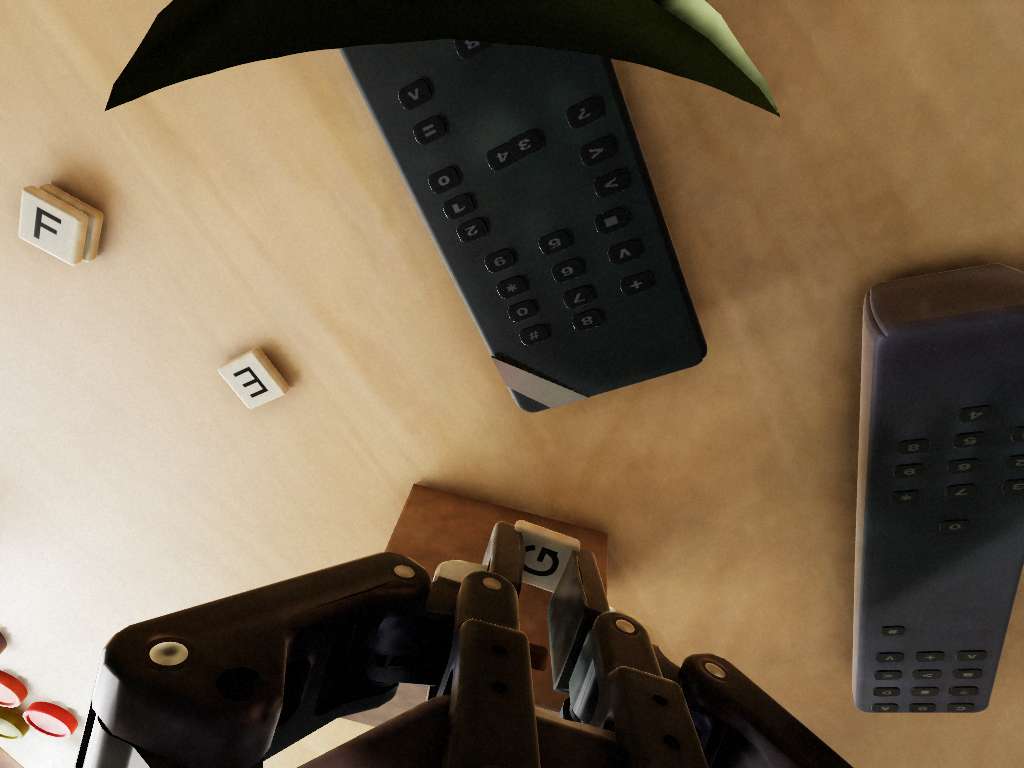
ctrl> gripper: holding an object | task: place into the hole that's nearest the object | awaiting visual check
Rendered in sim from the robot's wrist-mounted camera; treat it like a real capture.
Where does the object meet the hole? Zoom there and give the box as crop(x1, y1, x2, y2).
crop(440, 470, 640, 670)
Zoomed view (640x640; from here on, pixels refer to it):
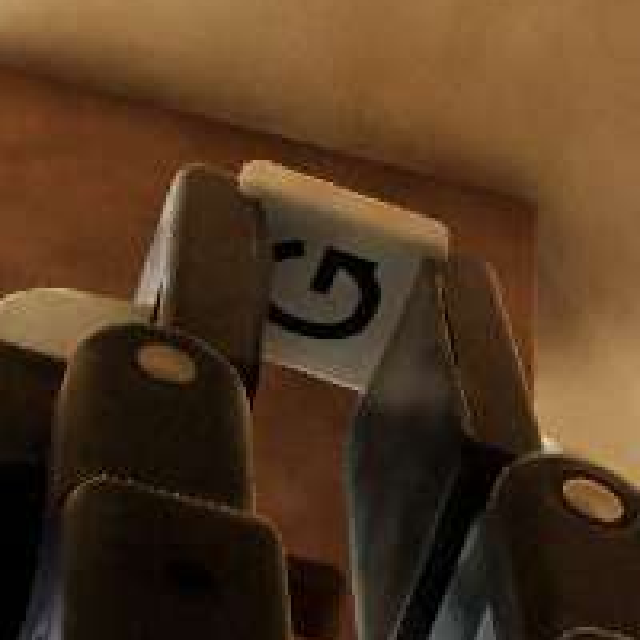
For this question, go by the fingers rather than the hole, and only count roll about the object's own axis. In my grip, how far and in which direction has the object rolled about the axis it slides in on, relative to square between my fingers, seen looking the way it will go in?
2° clockwise
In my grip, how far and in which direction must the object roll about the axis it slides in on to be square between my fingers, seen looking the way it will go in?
2° counterclockwise
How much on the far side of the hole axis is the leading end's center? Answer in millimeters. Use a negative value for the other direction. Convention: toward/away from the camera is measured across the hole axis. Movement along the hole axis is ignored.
5.6
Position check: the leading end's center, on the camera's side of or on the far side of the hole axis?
Far side
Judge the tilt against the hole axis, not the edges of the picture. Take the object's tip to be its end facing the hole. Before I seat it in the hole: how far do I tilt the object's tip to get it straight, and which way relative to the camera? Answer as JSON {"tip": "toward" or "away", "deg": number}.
{"tip": "away", "deg": 6}
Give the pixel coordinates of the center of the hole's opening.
[227, 576]
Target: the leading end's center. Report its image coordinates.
[281, 352]
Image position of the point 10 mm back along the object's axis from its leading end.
[317, 273]
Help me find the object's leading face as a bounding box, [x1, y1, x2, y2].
[179, 302, 382, 403]
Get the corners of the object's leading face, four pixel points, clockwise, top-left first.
[187, 302], [382, 370], [378, 403], [179, 334]
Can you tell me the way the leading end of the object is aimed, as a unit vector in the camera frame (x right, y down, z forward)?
[-0.30, 0.84, 0.46]
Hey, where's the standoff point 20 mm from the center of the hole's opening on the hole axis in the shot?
[271, 445]
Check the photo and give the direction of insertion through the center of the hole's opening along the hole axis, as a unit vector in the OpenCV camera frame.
[-0.20, 0.82, 0.54]
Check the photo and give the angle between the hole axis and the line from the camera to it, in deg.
35
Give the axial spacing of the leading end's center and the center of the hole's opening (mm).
25.4
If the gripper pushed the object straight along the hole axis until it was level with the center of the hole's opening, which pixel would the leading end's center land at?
[226, 521]
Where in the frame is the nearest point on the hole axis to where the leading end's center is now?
[283, 407]
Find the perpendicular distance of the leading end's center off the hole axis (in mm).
5.9
